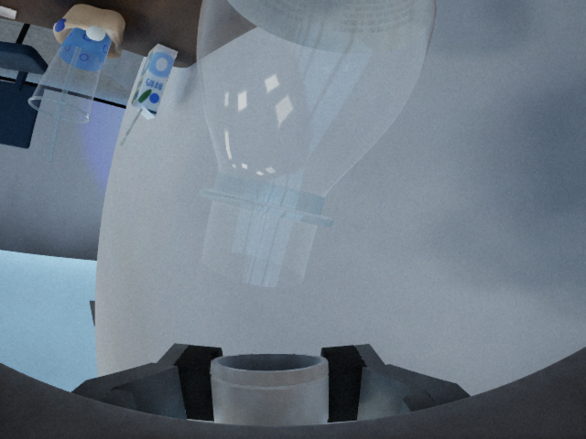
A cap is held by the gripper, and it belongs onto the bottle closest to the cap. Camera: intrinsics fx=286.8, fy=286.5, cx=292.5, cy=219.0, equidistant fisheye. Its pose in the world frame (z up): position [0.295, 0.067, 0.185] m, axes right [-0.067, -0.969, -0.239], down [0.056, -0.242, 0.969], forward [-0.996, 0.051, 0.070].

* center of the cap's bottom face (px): (269, 360)
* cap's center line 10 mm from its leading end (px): (270, 395)
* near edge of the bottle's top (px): (258, 215)
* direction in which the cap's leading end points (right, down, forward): [-0.02, -0.95, 0.32]
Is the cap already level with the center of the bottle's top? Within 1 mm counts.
no
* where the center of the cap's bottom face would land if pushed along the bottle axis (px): (305, 221)
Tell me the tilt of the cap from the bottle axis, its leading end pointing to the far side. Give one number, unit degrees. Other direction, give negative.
24
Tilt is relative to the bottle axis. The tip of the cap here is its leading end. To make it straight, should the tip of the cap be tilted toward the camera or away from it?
The tip should be tilted 24° toward the camera.
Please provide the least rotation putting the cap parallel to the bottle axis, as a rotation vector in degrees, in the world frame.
[-16, -22, 0]
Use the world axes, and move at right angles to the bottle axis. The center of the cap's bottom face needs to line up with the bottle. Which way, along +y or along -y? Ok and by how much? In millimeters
10.0 mm +y
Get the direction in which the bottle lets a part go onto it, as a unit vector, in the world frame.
[0.00, 0.00, -1.00]
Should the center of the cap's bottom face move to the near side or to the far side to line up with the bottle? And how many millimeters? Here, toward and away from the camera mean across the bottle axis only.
Unclear from this view: probably between 0.0 mm and 11.0 mm to the far side. A closer look or another angle would help.
